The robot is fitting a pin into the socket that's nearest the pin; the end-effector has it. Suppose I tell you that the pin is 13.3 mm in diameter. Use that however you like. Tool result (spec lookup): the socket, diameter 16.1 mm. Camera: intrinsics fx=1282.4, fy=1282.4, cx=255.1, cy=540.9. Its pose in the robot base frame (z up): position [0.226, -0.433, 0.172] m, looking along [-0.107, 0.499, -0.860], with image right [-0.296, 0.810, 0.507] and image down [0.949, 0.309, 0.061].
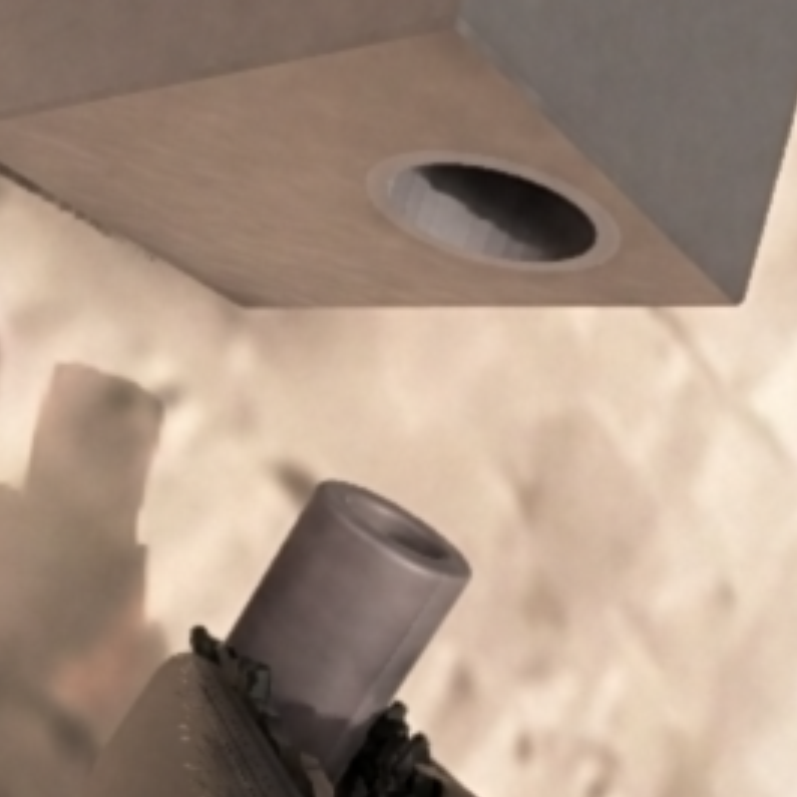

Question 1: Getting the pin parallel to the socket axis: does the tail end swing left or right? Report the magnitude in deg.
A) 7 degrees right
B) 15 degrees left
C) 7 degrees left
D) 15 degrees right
D

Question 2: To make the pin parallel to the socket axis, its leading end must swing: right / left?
left

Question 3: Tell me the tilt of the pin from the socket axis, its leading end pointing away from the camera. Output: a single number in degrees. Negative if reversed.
-23

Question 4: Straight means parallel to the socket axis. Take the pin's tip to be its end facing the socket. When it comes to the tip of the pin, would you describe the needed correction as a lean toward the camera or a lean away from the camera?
Away

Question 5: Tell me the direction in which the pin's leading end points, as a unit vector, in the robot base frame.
[-0.89, -0.01, 0.45]

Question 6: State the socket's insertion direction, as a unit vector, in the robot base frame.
[-1.00, 0.00, 0.00]

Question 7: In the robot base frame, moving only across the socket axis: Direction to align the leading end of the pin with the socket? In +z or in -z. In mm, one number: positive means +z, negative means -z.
0

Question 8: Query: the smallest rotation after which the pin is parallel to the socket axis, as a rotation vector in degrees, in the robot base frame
[0, -27, -1]

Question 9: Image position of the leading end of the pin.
[397, 525]

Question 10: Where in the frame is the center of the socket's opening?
[490, 215]

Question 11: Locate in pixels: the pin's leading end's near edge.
[382, 542]

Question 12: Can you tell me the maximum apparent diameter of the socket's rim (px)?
215 px

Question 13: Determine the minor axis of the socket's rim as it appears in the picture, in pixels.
85 px

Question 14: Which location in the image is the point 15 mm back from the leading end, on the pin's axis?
[297, 685]

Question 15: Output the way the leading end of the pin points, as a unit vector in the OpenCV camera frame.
[0.48, -0.82, -0.30]

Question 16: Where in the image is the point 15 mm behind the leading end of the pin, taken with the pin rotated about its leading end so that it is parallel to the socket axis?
[339, 720]
